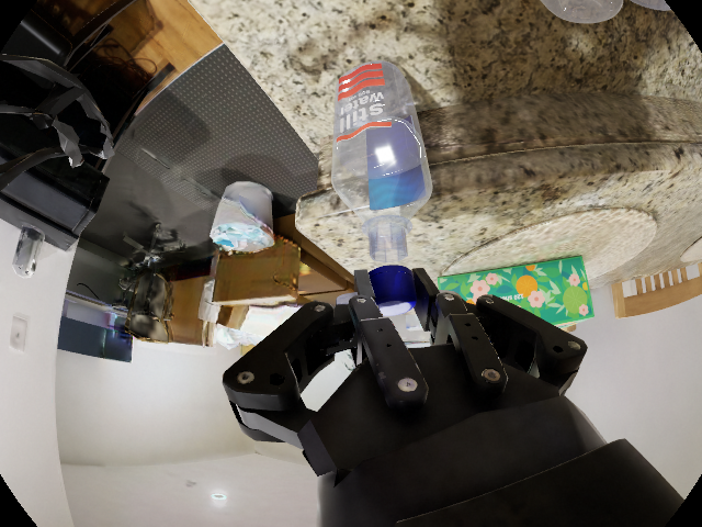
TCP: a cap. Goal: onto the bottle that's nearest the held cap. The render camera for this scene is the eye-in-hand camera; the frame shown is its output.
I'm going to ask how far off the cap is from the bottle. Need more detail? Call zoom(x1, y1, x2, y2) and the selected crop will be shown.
zoom(320, 220, 430, 330)
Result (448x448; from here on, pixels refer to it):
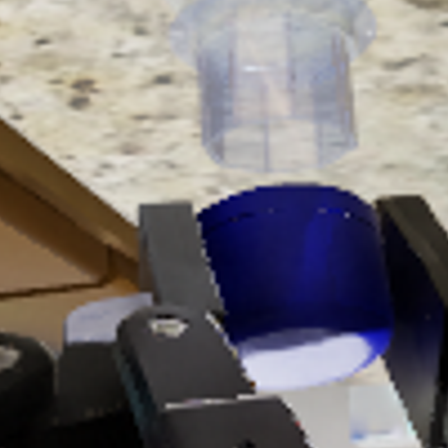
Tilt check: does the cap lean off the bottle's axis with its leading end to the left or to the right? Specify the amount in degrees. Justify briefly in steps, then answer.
Leading end at (280, 232)
20 mm back along its center line: (294, 356)
If it were straight, that would be at (287, 364)
The difference has a component of 7.4 px to the right
At about 7.05 px/mm, that's 7.4 / 7.05 = 1.0 mm
Its back end leans asin(1.0 / 20) = 3° that way, so its leading end points to the left
Final answer: 3 deg left
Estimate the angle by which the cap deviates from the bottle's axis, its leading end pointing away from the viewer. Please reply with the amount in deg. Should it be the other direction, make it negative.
+11
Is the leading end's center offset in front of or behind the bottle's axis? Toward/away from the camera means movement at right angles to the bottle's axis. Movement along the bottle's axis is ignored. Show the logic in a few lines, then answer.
Leading end at (280, 232), bottle at (280, 146)
Gap along the axis ≈ 12.7 mm
Pushed straight on, it lands at (276, 153)
Its miss has a component of 6.9 px away from the viewer
Scale that way ≈ 2.44 px/mm
Offset = 6.9 / 2.44 = 2.8 mm
Final answer: Behind
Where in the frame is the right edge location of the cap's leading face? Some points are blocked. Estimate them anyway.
(378, 222)
